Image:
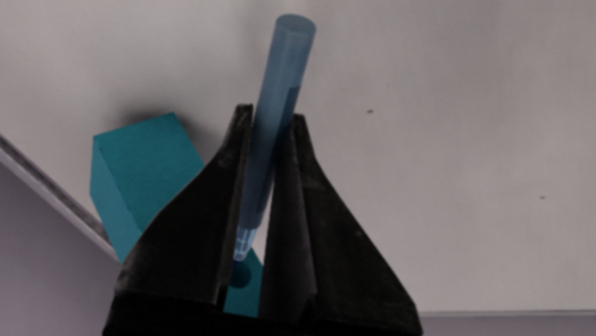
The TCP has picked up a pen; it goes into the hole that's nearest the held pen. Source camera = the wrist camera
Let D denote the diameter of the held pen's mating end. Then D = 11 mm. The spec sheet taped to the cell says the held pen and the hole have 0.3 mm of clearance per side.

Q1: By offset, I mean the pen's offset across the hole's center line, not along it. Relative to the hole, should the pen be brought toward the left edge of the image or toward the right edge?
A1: It should be brought toward the right edge.
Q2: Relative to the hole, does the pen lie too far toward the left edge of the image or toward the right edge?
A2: It lies too far toward the left edge.
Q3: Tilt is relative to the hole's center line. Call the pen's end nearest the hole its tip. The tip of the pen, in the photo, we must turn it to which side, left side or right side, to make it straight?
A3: left
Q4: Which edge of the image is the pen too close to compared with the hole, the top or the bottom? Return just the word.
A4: top
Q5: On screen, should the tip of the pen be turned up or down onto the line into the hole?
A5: up
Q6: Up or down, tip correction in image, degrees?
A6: Up 15.4°
